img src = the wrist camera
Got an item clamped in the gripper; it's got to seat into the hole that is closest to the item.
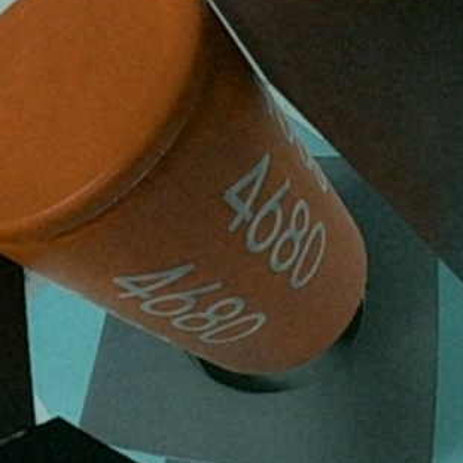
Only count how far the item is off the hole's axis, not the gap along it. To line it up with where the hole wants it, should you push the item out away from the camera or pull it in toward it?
Push out

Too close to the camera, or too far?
Too close.

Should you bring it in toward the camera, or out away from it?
Out away from it

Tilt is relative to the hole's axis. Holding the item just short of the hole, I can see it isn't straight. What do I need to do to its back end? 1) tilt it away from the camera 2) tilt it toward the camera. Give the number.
2

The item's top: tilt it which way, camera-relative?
Toward the camera.

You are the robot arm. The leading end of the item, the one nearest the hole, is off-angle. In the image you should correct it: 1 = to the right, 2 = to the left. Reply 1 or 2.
2

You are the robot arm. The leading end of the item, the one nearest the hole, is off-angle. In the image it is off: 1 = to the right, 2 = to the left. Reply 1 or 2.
1

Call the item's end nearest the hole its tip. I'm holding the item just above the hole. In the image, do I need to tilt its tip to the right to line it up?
No

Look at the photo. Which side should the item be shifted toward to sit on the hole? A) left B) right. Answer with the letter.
A

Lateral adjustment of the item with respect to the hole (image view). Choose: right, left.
Left
